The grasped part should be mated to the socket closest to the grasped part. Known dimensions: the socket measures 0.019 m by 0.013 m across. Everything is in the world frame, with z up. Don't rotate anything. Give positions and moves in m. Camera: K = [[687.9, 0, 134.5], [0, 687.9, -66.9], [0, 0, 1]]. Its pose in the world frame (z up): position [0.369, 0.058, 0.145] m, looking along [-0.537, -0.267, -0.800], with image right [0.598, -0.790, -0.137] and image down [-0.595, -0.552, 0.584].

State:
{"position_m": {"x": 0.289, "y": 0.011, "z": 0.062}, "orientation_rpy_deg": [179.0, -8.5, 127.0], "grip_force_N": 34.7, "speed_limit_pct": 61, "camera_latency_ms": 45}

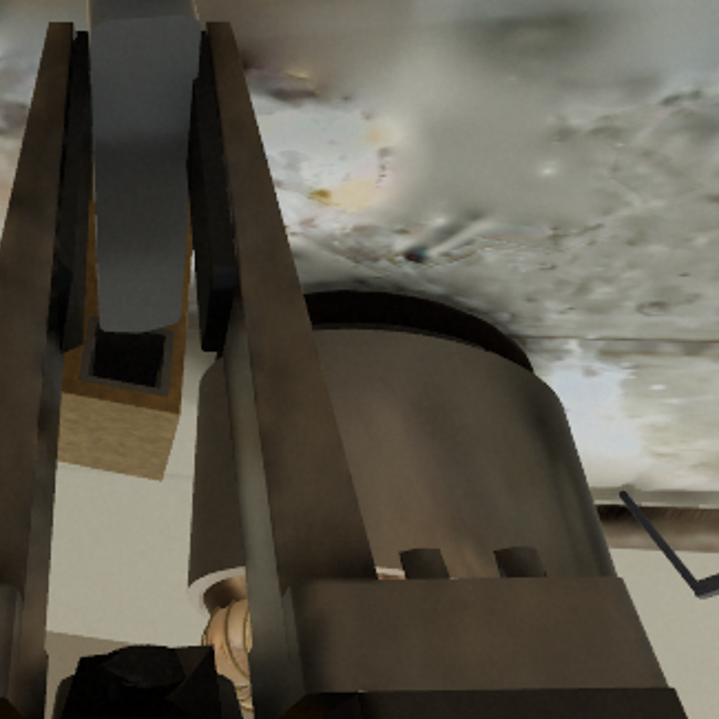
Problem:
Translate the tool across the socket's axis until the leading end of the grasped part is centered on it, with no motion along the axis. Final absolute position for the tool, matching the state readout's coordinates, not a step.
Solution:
{"x": 0.289, "y": 0.012, "z": 0.059}
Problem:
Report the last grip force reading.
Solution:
34.7 N
